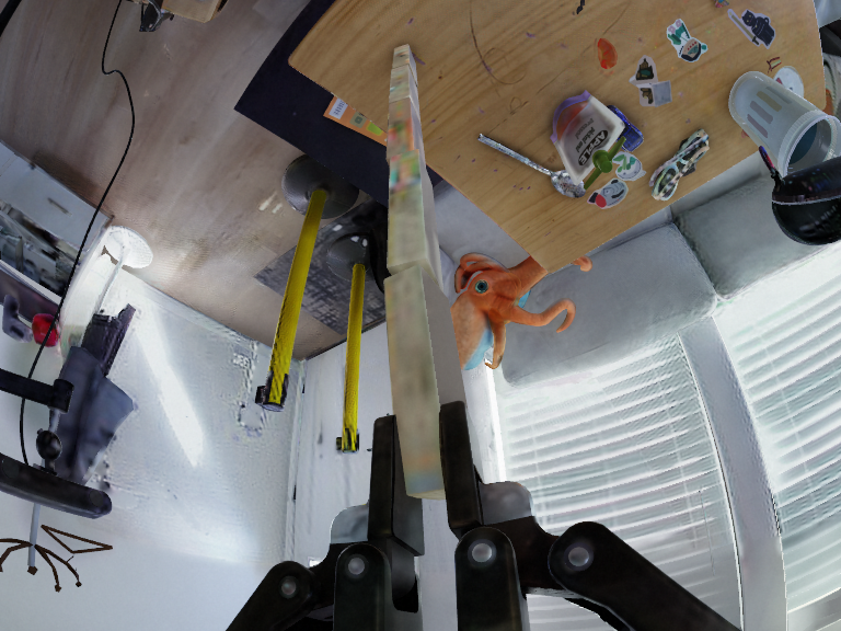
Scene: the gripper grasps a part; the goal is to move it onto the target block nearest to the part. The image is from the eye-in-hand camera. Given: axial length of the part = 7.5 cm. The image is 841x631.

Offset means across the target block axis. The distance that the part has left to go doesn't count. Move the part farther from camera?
No
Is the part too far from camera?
Yes
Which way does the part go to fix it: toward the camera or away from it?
Toward the camera, 2.1 mm.
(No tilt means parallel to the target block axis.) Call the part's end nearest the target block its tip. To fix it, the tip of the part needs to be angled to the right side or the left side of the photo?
It needs to be angled to the right side.
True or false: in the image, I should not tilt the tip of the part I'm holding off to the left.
True
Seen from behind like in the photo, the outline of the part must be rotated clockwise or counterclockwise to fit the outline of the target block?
clockwise
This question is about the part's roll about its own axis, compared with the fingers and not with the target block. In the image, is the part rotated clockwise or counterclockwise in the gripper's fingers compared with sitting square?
counterclockwise
